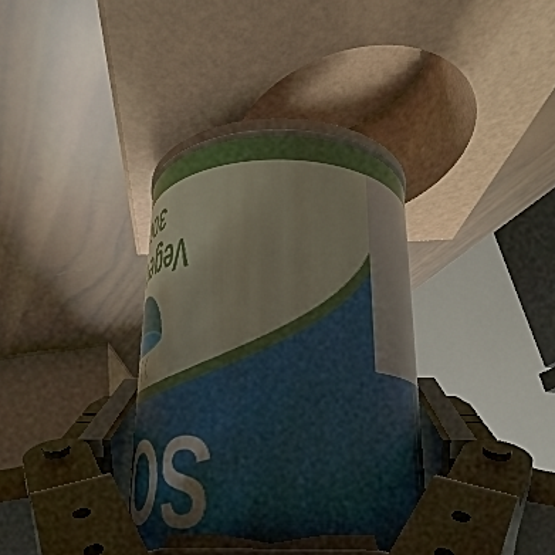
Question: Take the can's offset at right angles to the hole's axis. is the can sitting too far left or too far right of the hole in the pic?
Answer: too far left
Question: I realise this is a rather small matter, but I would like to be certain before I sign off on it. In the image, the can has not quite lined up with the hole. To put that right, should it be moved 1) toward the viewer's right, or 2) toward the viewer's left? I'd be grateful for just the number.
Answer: 1
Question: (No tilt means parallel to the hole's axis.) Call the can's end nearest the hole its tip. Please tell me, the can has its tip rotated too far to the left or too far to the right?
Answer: Too far to the right.
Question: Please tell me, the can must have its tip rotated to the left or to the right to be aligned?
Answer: To the left.
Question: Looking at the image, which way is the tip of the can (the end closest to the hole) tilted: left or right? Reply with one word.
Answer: right
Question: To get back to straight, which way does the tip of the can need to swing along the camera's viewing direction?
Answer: Away from the camera
